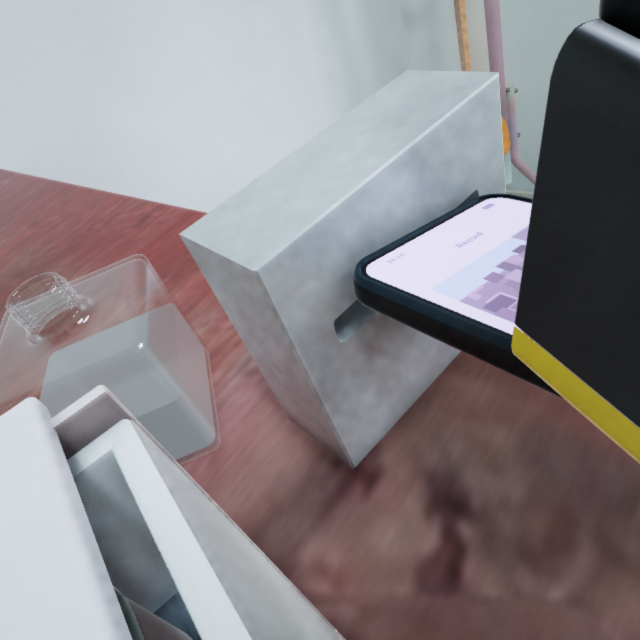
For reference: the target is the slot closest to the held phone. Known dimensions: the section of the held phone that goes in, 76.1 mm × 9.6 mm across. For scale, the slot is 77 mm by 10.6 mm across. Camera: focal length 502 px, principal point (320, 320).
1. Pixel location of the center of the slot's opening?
(413, 261)
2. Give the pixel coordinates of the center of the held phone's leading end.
(421, 236)
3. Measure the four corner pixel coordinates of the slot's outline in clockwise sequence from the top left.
(331, 322), (478, 187), (480, 212), (341, 345)
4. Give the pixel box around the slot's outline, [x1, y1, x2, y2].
[331, 187, 480, 345]
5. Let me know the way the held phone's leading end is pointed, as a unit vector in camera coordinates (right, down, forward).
[-0.66, -0.36, 0.67]
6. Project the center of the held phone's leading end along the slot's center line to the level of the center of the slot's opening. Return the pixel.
(417, 235)
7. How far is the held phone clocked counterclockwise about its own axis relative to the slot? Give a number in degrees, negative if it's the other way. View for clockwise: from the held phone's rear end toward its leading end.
-14
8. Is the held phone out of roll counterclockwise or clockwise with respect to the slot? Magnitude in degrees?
14° clockwise
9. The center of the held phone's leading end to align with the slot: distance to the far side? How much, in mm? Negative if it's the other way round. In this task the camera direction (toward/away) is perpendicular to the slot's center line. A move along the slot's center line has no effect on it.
+3.4
